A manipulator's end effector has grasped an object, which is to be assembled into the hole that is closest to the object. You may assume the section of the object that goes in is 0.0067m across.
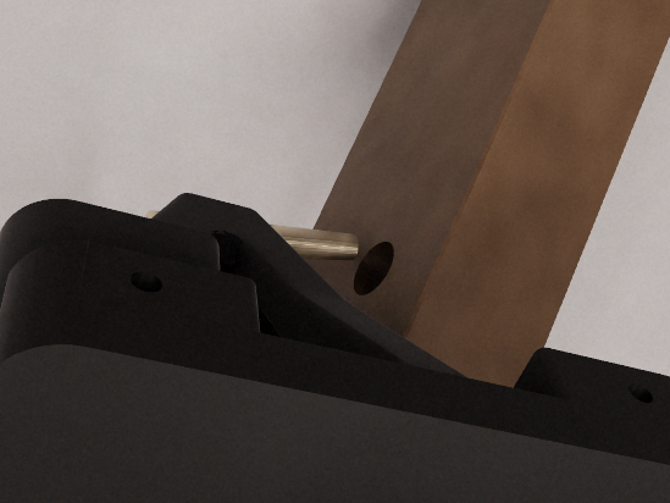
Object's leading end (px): (353, 247)
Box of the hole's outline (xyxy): [353, 241, 393, 295]
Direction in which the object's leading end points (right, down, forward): [0.88, 0.06, 0.48]
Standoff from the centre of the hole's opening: 2.0 mm
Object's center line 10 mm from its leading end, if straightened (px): (312, 221)
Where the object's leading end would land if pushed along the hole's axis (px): (361, 252)
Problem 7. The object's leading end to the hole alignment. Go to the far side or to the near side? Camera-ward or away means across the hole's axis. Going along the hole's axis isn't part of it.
Near side
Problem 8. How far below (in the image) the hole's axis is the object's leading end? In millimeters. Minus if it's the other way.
-1.3
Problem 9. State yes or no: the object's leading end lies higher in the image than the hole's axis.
Yes
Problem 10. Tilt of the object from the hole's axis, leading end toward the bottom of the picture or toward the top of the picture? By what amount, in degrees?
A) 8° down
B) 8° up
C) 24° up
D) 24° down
C
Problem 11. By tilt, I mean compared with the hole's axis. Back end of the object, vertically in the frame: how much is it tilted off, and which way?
24°, down
